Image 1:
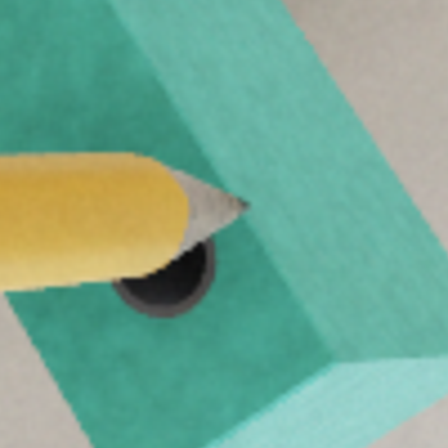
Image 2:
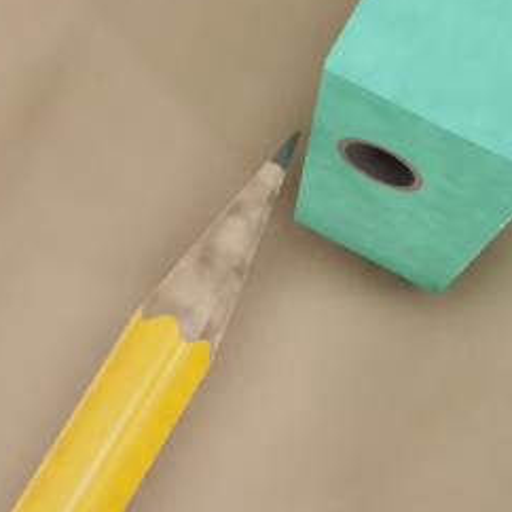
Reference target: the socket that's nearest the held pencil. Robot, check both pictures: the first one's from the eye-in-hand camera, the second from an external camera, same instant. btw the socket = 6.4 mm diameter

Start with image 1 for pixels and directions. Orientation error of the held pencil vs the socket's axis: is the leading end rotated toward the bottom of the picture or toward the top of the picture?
up
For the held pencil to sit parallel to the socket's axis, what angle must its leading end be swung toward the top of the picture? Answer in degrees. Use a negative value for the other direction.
-2
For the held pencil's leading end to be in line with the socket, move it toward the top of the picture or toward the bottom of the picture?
down
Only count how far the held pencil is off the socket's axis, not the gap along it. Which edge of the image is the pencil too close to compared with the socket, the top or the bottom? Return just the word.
top
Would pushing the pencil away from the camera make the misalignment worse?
No
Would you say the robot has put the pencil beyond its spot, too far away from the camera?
No
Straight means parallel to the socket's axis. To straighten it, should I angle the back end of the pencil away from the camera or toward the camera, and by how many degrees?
Away from the camera, 3 degrees
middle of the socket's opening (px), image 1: [160, 257]
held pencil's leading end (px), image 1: [246, 206]
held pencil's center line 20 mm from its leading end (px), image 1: [131, 214]
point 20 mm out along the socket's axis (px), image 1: [26, 256]
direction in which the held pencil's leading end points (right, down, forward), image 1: [0.52, 0.10, 0.85]
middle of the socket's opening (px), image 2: [379, 165]
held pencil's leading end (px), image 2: [298, 131]
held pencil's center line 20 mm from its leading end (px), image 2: [174, 335]
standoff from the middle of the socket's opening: 0.8 mm
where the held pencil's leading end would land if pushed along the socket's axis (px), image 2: [303, 123]
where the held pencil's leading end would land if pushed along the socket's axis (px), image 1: [251, 206]
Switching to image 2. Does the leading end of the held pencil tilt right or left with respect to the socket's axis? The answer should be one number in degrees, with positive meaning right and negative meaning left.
+1
